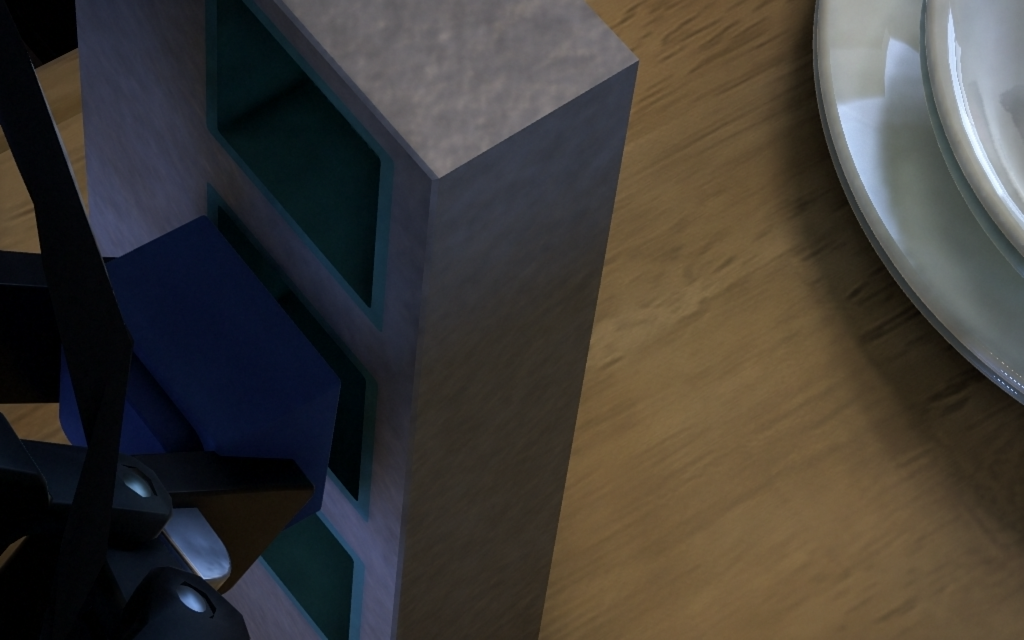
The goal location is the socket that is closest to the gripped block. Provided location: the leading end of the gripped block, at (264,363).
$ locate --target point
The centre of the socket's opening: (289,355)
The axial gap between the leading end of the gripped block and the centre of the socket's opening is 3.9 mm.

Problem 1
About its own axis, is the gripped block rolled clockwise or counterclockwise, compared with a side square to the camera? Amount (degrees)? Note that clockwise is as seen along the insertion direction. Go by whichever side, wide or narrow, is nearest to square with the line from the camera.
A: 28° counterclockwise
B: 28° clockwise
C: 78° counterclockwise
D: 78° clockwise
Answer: A

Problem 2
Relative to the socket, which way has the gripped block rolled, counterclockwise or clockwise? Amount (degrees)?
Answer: Counterclockwise, 1°

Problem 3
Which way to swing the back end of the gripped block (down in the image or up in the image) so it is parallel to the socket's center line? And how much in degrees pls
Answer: Down, 3°

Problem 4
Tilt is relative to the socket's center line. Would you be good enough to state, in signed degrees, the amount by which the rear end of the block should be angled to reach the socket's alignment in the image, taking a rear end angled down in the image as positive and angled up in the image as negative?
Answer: +3°

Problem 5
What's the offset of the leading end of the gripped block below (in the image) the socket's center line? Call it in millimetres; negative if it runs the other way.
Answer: -0.8

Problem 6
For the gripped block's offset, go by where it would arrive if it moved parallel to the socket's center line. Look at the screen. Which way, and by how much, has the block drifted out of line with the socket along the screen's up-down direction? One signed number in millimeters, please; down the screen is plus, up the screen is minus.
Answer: -0.8 mm

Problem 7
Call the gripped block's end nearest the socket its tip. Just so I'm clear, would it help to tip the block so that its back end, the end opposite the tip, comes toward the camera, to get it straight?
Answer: No

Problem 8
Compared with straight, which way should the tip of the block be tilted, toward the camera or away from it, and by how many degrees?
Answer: Toward the camera, 4°

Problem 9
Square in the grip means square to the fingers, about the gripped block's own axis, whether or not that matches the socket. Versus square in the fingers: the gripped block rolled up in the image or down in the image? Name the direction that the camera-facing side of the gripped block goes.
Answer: Up
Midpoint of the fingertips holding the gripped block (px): (180,427)
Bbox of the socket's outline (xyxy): [217, 203, 366, 503]
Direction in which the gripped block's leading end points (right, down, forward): [0.79, -0.43, 0.43]
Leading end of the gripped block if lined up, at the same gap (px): (265,370)
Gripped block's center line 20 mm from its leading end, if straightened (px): (139,438)
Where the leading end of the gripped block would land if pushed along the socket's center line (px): (288,348)
